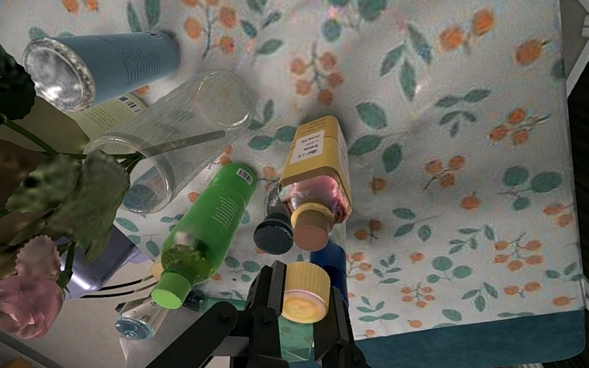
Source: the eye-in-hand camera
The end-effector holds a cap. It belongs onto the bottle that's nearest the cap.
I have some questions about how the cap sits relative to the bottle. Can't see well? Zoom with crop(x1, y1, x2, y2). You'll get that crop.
crop(240, 200, 390, 350)
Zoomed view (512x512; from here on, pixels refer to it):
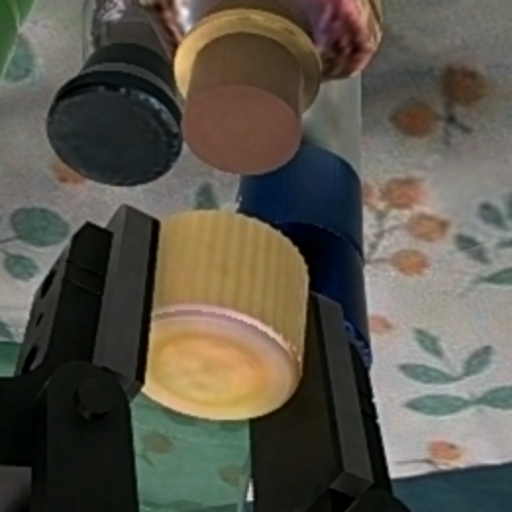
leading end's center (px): [221, 268]
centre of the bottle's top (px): [240, 131]
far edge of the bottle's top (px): [235, 174]
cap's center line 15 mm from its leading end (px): [210, 343]
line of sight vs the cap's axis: 52°
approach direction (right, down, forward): [0.14, -0.53, 0.84]
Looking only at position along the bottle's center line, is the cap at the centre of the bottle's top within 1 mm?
no
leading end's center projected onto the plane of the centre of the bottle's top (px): [240, 119]
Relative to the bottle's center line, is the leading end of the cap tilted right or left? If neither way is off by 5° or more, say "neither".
neither
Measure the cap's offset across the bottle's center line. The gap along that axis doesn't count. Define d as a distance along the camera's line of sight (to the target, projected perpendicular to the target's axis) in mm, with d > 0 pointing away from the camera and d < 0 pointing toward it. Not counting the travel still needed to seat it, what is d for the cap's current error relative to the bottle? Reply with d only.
-3.3
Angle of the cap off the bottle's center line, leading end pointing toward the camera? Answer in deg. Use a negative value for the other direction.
0
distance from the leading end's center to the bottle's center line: 3.3 mm
